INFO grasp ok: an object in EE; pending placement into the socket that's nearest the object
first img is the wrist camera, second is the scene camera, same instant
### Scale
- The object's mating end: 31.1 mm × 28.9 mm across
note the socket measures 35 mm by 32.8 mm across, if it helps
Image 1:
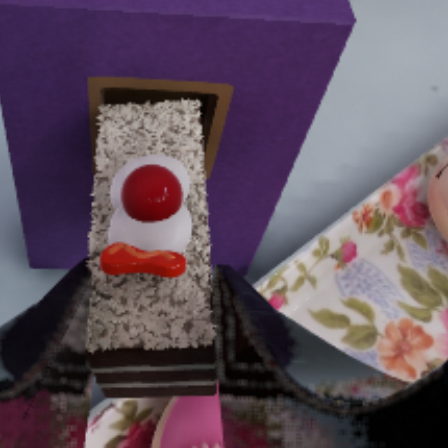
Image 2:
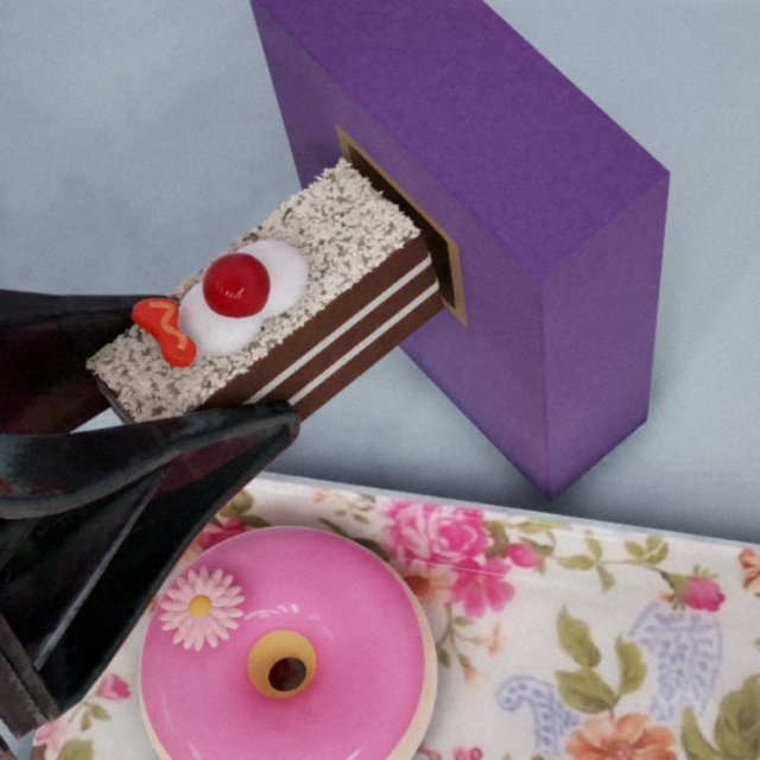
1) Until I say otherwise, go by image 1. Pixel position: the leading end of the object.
[153, 136]

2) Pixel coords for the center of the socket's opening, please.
[155, 133]

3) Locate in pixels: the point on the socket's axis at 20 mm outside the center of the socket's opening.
[155, 185]

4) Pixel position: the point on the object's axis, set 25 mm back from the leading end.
[153, 203]

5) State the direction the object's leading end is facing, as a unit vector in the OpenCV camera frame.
[0.01, -0.78, 0.62]

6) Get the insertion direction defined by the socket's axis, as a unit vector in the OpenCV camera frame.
[0.01, -0.79, 0.61]

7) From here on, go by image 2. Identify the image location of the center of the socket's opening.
[403, 228]

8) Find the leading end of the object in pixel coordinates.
[396, 230]

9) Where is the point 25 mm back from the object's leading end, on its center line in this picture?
[308, 299]

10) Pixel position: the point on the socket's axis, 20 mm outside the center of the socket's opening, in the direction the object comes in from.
[333, 283]

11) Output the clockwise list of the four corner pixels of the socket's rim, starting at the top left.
[346, 140], [446, 240], [456, 311], [363, 217]

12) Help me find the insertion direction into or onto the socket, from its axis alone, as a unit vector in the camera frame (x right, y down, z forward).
[0.76, -0.62, 0.19]

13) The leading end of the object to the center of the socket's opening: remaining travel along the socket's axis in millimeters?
1.4 mm

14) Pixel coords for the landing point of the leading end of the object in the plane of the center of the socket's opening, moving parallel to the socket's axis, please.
[401, 226]

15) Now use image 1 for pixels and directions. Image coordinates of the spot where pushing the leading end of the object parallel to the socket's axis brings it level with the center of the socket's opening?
[153, 133]

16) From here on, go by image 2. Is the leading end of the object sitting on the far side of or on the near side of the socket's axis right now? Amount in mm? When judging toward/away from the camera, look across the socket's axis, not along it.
0.3 mm to the far side

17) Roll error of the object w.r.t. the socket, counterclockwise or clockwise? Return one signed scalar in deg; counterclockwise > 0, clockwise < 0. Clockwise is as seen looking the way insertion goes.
10

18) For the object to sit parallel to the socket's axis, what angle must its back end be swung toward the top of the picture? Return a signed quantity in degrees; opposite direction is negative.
-1

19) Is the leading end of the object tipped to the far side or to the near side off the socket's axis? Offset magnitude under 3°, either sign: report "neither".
neither

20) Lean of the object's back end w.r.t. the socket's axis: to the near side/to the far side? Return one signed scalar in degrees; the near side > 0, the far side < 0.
1

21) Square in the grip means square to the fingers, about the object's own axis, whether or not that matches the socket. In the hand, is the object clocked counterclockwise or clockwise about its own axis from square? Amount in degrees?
6° counterclockwise
